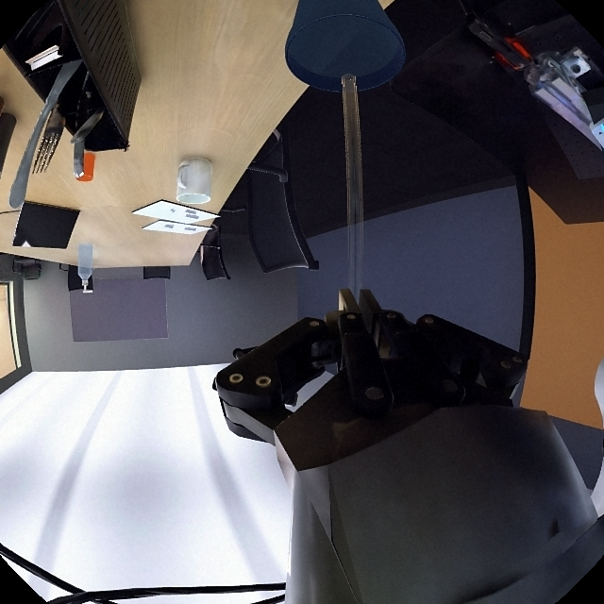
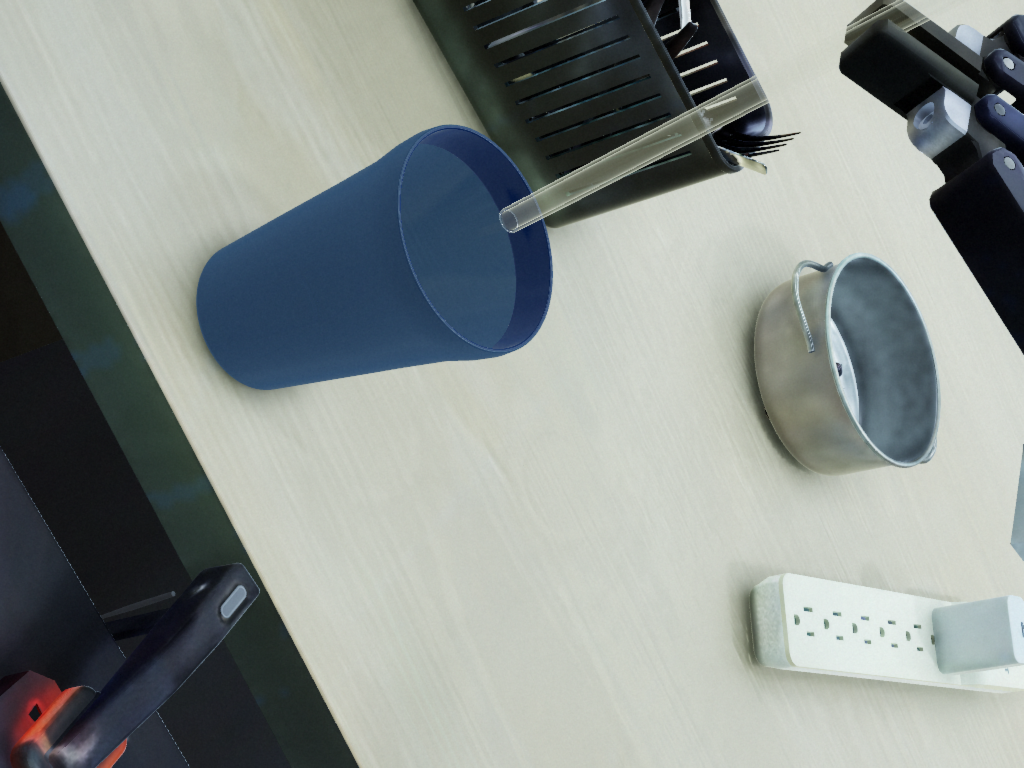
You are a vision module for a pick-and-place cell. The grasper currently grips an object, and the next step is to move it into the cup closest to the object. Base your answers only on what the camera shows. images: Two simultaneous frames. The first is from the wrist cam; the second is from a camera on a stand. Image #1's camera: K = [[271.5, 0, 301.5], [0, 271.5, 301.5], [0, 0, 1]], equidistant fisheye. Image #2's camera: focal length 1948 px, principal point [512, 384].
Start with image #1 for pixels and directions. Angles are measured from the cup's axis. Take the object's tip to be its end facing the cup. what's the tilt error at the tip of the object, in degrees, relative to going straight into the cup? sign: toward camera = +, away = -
+8°
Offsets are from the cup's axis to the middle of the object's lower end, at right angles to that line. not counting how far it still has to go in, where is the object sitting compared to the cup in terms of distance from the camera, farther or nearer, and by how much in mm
farther, 3.7 mm
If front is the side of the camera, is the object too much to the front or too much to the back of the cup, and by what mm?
Too much to the back, 3.7 mm.
